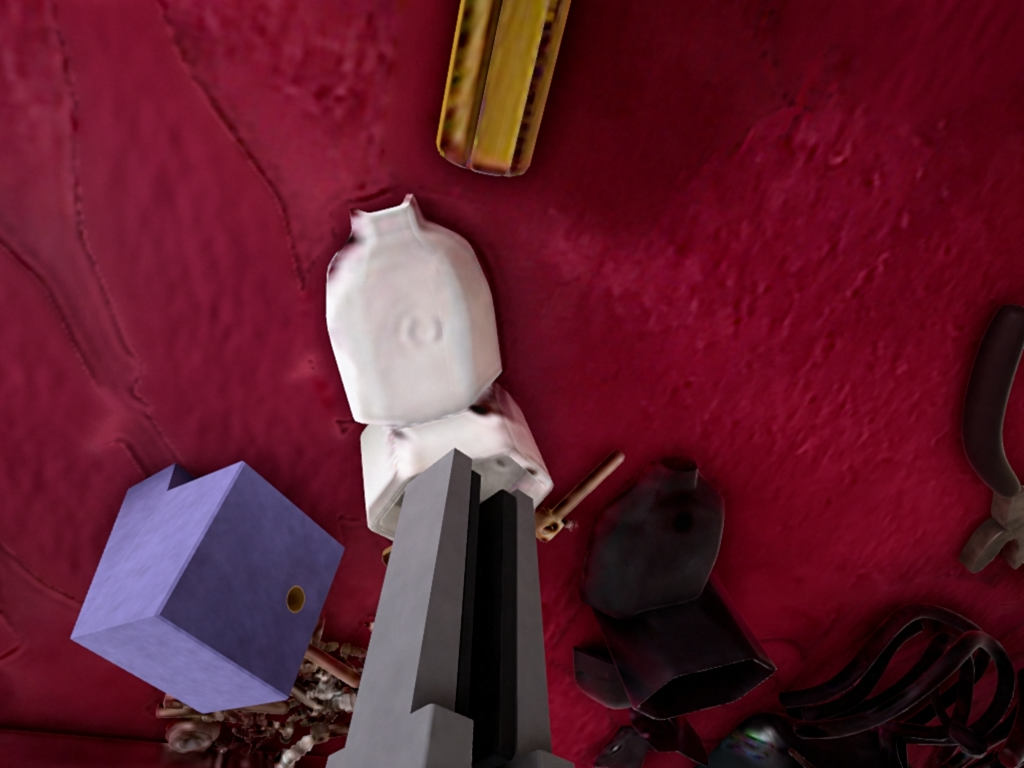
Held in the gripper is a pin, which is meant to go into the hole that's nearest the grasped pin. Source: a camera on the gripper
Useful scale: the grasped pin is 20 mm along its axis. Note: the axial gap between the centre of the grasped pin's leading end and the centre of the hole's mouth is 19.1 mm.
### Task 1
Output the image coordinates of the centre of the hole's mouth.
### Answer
(295, 599)

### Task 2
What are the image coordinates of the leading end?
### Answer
(386, 559)

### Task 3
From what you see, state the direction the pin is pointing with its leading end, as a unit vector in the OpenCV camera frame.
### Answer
[-0.75, 0.49, 0.43]

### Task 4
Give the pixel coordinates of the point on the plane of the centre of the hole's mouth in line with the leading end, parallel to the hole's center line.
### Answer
(315, 578)

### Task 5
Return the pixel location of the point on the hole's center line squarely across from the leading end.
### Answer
(368, 580)

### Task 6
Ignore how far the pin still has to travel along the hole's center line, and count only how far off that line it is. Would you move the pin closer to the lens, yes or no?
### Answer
Yes

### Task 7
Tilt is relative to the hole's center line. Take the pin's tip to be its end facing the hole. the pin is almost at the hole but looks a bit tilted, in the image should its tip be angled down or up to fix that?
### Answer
its tip should be angled up.

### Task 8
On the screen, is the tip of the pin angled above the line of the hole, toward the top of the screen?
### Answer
No
